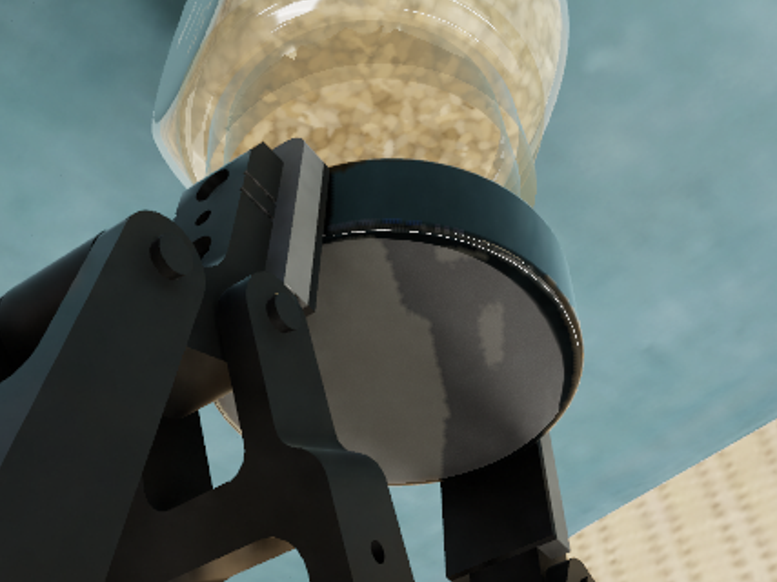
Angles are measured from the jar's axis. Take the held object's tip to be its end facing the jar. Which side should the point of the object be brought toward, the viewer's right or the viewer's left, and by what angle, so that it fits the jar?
The viewer's left, 6°
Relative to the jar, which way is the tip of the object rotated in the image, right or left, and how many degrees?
Right, 6 degrees
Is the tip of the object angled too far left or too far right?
Too far right
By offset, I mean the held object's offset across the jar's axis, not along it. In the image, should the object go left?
Yes
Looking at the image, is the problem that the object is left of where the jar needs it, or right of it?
It's right of it.
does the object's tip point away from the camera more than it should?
yes
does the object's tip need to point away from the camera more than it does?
no
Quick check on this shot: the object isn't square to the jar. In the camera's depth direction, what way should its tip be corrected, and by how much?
Toward the camera, 2°
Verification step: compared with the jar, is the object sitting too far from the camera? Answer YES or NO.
YES
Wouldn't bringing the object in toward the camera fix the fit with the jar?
Yes
